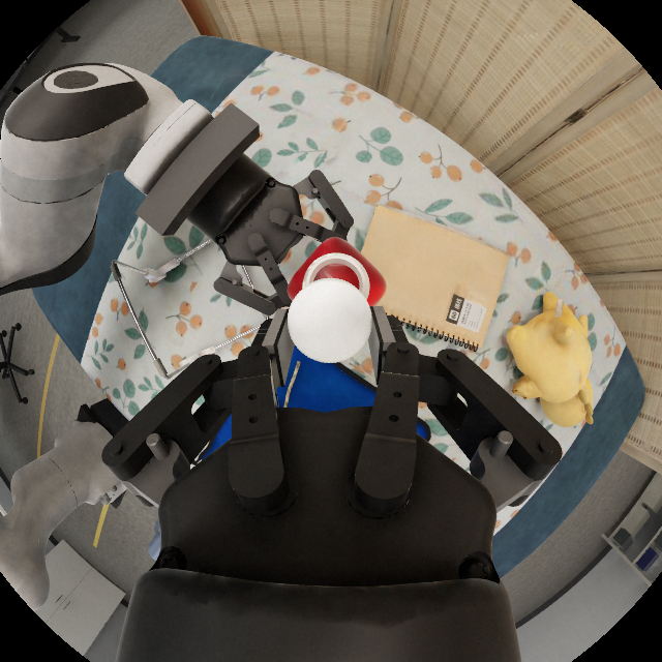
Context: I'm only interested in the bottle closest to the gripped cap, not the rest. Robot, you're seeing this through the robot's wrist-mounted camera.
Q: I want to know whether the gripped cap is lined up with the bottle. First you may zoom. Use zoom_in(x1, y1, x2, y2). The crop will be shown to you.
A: zoom_in(230, 180, 440, 390)
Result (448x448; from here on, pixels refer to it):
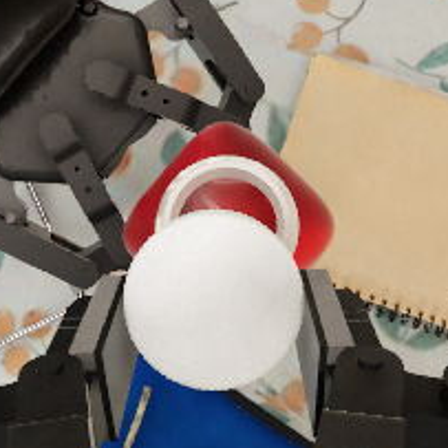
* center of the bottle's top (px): (226, 223)
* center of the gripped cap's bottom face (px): (215, 292)
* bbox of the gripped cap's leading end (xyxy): [133, 208, 298, 371]
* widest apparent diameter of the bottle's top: 130 px
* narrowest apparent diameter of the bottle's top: 128 px
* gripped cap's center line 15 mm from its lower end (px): (213, 303)
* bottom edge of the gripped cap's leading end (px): (215, 371)
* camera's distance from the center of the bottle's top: 15.4 cm
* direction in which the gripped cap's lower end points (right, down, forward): [0.02, -0.22, 0.98]
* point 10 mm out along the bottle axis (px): (226, 221)
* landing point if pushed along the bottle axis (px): (216, 290)
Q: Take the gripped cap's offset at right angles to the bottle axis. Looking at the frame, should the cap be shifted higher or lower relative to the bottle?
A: Higher
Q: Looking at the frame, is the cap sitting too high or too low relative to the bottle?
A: Too low
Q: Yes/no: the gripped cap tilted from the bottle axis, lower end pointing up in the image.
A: yes
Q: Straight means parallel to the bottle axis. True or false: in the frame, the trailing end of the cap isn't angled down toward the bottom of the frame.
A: False
